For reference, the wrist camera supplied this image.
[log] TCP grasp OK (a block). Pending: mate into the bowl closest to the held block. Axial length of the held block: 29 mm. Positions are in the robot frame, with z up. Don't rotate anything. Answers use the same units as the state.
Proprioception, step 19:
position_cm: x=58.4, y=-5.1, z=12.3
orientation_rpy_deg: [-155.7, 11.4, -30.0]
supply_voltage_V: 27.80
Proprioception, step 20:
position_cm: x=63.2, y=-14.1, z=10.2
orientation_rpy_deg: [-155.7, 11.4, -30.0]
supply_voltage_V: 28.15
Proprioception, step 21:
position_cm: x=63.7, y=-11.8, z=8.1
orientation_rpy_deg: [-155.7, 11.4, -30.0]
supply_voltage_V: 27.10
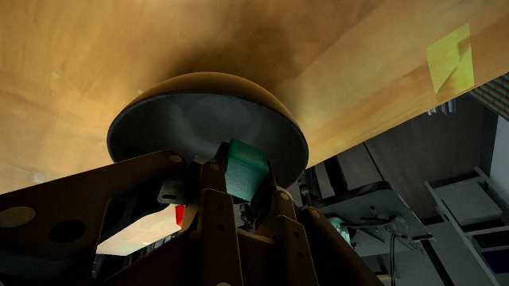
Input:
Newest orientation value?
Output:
[-155.7, 11.4, -30.0]
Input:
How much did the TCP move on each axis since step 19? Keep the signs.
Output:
x=5.3, y=-6.7, z=-4.2
